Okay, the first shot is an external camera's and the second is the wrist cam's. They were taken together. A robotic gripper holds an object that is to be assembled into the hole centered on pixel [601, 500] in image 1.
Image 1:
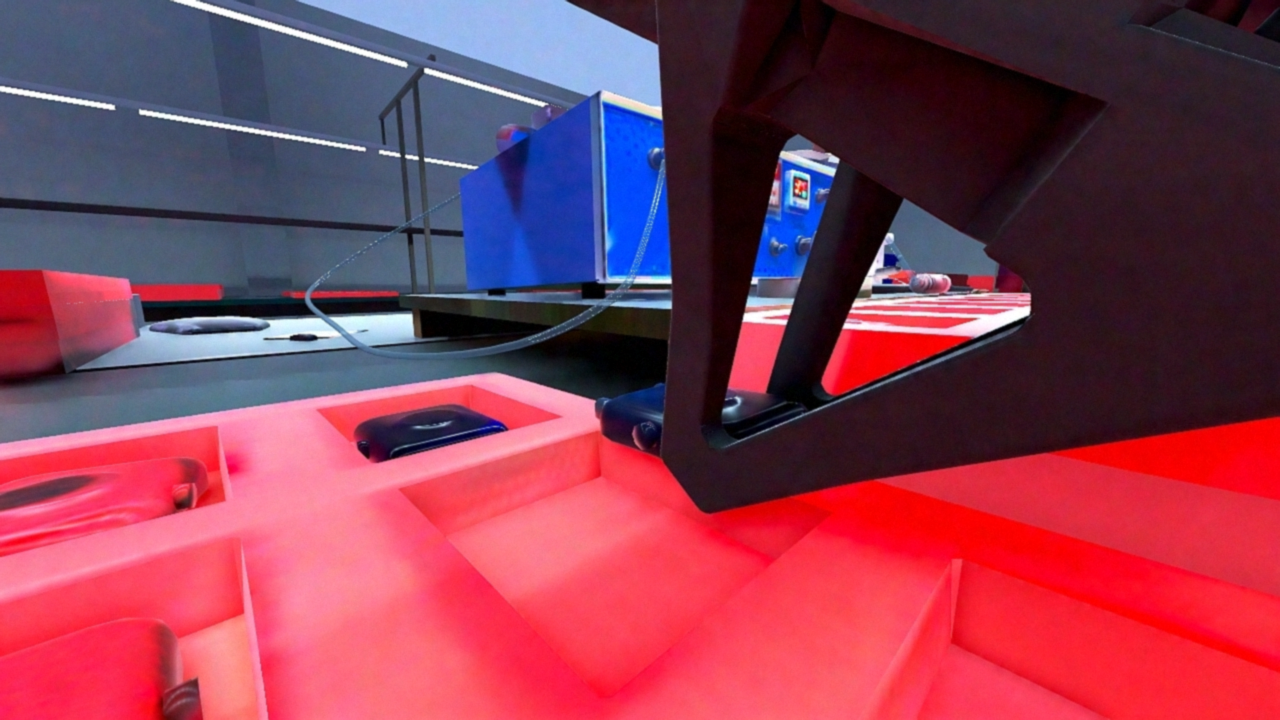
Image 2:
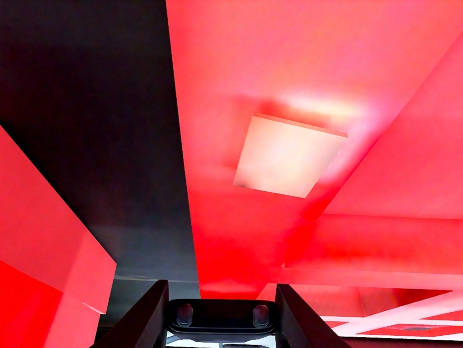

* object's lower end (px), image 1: (701, 436)
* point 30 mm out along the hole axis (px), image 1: (598, 328)
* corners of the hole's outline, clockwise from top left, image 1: (396, 488), (601, 429), (836, 514), (603, 707)
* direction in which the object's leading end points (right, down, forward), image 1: [0.03, 0.99, 0.17]
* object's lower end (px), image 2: (221, 307)
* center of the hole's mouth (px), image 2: (327, 303)
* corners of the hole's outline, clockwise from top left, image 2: (266, 281), (456, 289), (364, 317), (245, 313)
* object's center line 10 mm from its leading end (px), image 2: (220, 340)
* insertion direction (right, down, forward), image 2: [0.03, -0.87, 0.49]
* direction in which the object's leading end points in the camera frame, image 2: [0.01, -0.88, 0.47]
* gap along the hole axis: 2 mm
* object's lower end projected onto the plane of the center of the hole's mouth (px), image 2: (221, 302)
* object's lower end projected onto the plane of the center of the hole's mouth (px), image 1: (701, 443)
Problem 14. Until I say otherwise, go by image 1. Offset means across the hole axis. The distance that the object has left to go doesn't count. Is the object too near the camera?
No
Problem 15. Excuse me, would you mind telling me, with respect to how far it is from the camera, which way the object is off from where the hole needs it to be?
Too far from the camera
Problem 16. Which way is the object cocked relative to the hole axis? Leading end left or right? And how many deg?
right, 1.6 deg
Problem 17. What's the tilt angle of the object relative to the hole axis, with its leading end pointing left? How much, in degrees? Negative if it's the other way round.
-1.6
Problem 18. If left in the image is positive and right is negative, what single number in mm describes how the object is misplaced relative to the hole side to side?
-20 mm
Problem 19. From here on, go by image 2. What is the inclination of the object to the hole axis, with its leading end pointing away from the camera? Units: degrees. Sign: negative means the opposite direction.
-1.3
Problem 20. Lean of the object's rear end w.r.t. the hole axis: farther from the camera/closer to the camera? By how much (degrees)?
farther, 1.3 deg
